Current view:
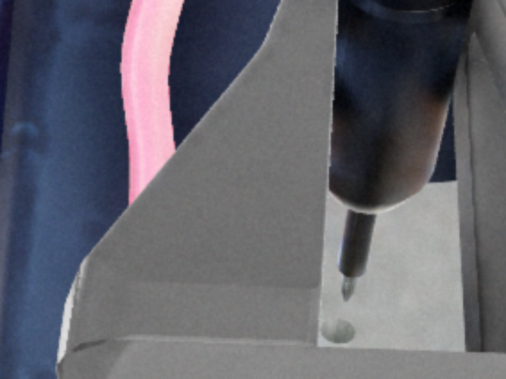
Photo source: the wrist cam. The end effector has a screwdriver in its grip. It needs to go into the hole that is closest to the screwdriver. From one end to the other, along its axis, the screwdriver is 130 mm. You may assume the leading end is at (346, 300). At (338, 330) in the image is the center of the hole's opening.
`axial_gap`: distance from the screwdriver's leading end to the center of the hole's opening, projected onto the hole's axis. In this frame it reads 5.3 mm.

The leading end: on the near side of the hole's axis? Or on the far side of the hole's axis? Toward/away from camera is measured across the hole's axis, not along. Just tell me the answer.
Far side
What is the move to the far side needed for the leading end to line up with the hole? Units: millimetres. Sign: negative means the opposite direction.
-2.0
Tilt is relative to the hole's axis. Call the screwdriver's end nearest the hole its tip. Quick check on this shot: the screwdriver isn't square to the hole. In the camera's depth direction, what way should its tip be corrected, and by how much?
Toward the camera, 14°
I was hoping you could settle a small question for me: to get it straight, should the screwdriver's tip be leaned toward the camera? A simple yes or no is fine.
Yes
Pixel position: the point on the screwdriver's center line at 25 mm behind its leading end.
(362, 208)
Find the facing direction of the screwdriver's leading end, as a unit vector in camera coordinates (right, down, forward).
[-0.13, 0.72, 0.68]
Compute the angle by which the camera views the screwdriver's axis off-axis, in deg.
34°
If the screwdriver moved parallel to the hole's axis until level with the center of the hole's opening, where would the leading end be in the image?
(342, 323)
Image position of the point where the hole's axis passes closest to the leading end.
(342, 307)
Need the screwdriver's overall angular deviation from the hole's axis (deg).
14°
